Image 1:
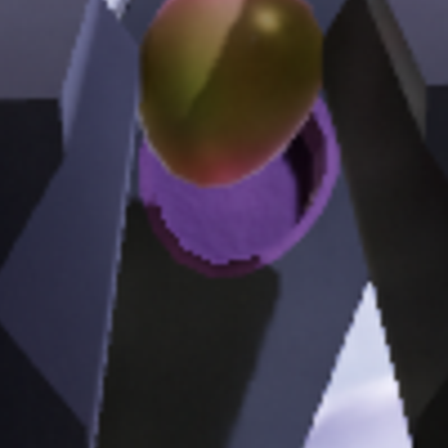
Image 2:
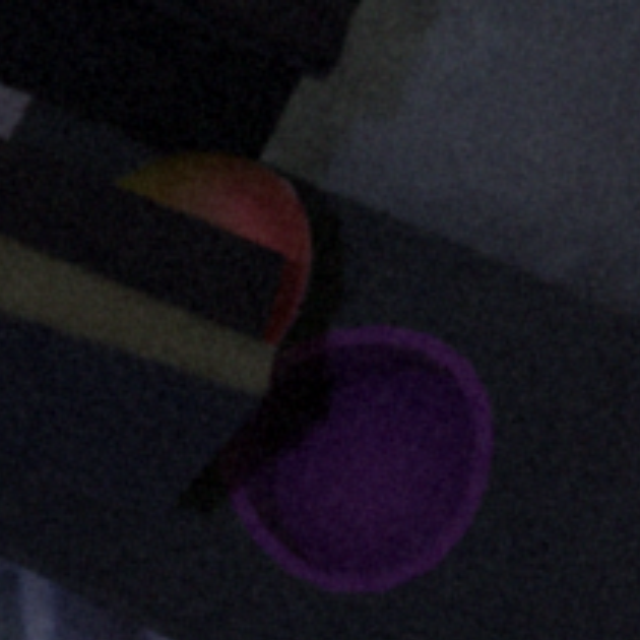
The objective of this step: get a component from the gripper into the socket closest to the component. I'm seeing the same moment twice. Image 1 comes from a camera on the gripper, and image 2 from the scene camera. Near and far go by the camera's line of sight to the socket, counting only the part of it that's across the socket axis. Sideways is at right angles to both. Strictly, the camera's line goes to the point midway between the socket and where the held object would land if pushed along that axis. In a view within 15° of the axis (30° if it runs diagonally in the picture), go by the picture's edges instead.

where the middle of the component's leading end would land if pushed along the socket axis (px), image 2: (361, 389)
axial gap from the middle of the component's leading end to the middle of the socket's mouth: 22.2 mm
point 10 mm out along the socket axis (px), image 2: (288, 410)
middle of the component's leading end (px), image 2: (216, 279)
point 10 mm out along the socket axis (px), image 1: (259, 135)
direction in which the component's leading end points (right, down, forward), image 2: [0.55, 0.32, 0.77]
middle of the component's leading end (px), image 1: (226, 86)
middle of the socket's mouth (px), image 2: (352, 457)
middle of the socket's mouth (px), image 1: (240, 168)
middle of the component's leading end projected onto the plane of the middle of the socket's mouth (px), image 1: (188, 167)
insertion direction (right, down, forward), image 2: [0.41, 0.32, 0.85]
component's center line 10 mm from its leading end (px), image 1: (247, 58)
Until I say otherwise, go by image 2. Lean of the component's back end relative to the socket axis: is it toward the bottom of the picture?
yes
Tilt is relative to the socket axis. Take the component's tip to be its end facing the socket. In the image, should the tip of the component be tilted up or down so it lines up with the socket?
down
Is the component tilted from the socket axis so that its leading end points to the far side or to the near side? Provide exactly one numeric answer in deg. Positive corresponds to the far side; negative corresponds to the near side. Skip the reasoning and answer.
-8
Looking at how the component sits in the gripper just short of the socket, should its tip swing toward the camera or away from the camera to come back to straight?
Its tip should swing 8° away from the camera.
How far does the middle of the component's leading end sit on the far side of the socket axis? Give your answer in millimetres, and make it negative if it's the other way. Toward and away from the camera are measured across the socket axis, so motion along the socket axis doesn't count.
3.2
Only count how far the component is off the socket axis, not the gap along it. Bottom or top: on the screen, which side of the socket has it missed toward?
top
